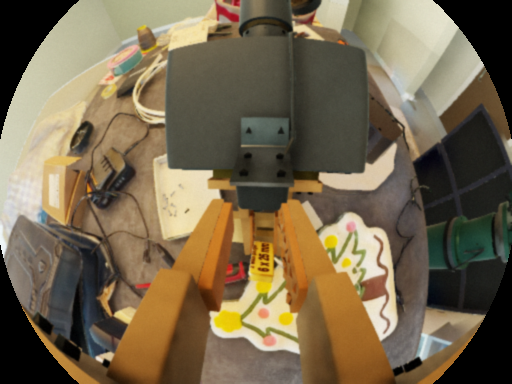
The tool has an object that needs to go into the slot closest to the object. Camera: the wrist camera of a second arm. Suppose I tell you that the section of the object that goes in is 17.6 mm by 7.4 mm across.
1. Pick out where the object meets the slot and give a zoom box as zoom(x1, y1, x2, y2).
zoom(200, 190, 300, 290)
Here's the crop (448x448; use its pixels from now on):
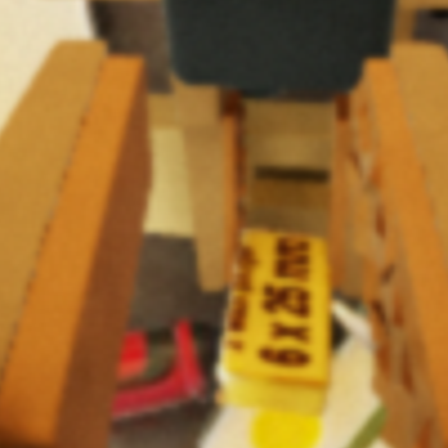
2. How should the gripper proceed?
Roll the object 5° anticlockwise, as seen from its rear end. Shift the object 2 mm to the right and 11 mm toward the viewer. Then slide it straight in.
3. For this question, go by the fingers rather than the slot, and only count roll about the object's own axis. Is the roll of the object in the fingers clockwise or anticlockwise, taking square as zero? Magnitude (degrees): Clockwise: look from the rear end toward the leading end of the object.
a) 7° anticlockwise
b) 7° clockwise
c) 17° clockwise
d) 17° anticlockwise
b
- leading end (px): (284, 245)
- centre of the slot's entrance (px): (299, 187)
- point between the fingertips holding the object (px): (284, 271)
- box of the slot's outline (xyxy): [248, 164, 350, 210]
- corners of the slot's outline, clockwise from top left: (250, 164), (350, 169), (347, 210), (248, 204)
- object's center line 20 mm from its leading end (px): (278, 308)
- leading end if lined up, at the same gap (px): (298, 195)
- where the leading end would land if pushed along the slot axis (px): (285, 237)
